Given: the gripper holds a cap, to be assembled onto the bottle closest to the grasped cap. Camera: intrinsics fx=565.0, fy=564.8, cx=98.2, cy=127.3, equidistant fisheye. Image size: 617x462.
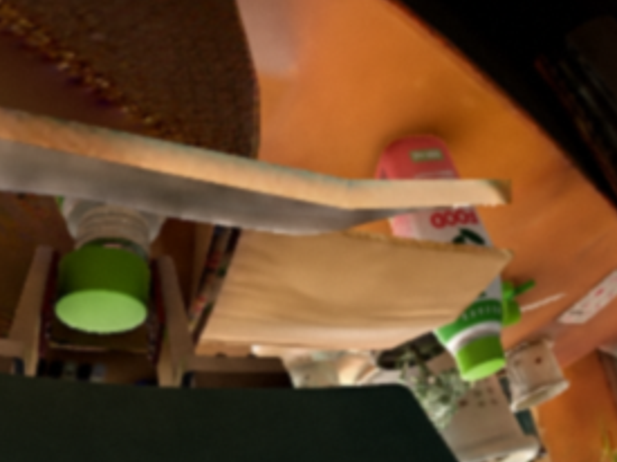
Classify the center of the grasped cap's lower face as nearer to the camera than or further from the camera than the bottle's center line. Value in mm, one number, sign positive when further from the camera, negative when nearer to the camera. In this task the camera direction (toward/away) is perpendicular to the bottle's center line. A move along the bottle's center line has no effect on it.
0
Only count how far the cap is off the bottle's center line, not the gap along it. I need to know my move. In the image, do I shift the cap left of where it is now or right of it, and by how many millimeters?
Right of it, 3 mm
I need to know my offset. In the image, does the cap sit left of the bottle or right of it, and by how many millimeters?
Left of it, 3 mm
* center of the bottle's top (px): (111,258)
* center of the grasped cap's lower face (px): (103,271)
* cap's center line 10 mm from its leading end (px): (101,296)
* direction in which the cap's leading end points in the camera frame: [0.05, -0.68, 0.73]
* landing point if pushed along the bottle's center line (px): (104,258)
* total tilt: 1°
